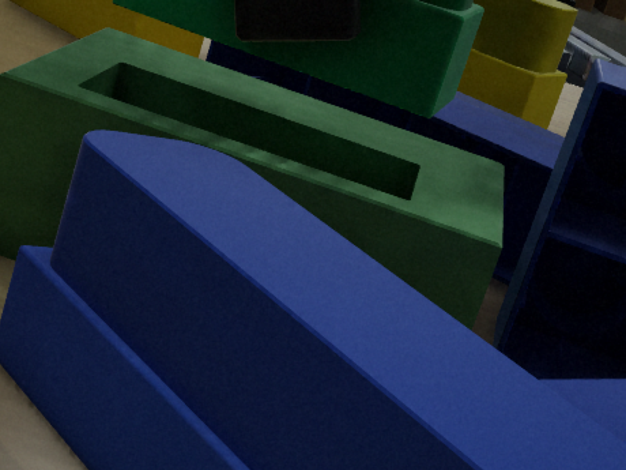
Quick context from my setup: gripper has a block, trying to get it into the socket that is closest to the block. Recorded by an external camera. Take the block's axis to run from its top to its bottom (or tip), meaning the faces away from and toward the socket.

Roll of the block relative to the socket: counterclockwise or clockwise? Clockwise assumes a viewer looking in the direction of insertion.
clockwise
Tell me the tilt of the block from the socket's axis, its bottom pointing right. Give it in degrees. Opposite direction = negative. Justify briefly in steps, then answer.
Bottom at (289, 52)
10 mm back along its center line: (304, 2)
If it were straight, that would be at (304, 2)
The difference has a component of 0.2 px left
At about 5.3 px/mm, that's 0.2 / 5.3 = 0.0 mm
Its top leans asin(0.0 / 10) = 0° that way
So: 0
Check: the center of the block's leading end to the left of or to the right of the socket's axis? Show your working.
Bottom at (289, 52), socket at (258, 127)
Gap along the axis ≈ 16.1 mm
Pushed straight in, it lands at (265, 131)
Its miss has a component of 7.7 px right
Scale that way ≈ 5.14 px/mm
Offset = 7.7 / 5.14 = 1.5 mm
So: right
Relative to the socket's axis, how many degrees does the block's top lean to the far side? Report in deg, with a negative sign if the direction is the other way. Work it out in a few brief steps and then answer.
If it were straight, the block would be seen about 81° from end-on
It's seen about 81° from end-on
Its top leans 81 - 81 = 0°
So: 0
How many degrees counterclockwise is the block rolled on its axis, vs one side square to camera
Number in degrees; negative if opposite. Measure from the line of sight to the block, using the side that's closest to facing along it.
-12
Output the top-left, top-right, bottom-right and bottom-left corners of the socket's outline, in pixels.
(76, 85), (121, 61), (420, 165), (410, 201)
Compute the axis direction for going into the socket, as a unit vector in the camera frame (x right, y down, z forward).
[-0.31, 0.90, 0.32]
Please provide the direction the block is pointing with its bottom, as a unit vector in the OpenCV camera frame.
[-0.31, 0.90, 0.31]
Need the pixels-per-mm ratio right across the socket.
5.1
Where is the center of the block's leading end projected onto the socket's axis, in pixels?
(282, 49)
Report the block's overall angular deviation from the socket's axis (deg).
0 degrees
